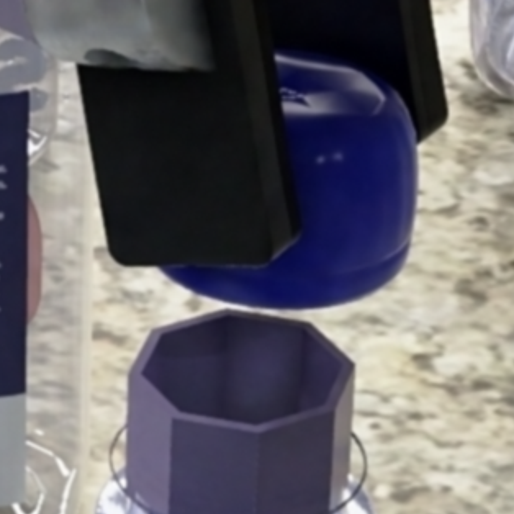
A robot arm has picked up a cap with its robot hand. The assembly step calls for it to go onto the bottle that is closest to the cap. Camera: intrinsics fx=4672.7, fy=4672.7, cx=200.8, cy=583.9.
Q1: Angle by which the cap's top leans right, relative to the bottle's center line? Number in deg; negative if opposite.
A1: +1.4
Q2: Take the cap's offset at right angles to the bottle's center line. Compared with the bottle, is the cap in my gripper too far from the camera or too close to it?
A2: It's too far from the camera.
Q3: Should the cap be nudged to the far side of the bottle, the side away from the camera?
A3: No
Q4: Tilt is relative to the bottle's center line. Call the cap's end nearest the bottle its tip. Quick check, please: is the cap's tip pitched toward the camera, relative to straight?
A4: Yes
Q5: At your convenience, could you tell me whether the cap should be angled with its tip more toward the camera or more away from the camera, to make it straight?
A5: Away
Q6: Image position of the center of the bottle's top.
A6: x=242, y=369
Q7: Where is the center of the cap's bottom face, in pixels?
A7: x=273, y=253
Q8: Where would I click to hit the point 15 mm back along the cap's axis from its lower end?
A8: x=282, y=135
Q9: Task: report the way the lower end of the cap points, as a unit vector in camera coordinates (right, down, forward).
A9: [-0.06, 0.87, 0.50]
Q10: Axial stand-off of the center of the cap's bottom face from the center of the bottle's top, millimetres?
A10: 11.8 mm
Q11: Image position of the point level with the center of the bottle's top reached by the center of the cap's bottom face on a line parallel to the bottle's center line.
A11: x=269, y=339
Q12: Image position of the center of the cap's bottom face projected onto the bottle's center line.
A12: x=245, y=282
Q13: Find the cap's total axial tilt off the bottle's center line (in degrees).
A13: 5.9
